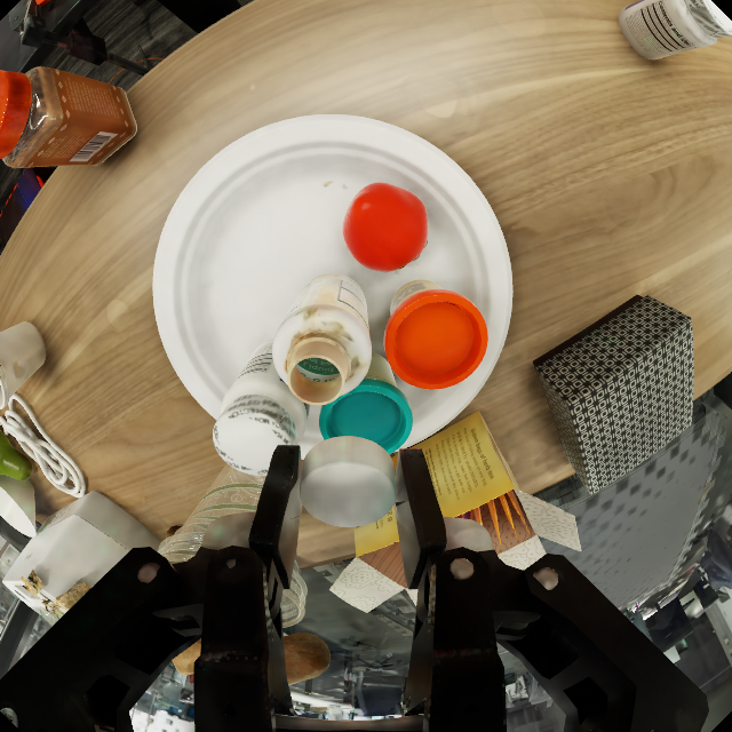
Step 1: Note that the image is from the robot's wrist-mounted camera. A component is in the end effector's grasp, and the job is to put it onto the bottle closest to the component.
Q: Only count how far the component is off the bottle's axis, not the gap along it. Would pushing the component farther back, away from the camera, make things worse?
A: Yes
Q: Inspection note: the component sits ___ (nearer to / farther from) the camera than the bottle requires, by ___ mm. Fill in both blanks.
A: Farther from, 8.8 mm
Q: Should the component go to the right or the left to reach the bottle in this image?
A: The left
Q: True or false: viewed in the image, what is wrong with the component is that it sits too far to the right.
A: True
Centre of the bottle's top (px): (315, 381)
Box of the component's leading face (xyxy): [302, 435, 394, 501]
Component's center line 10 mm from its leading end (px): (347, 495)
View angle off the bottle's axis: 30°
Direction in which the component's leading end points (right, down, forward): [-0.02, -0.43, 0.90]
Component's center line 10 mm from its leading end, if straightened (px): (347, 496)
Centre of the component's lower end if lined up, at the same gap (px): (302, 443)
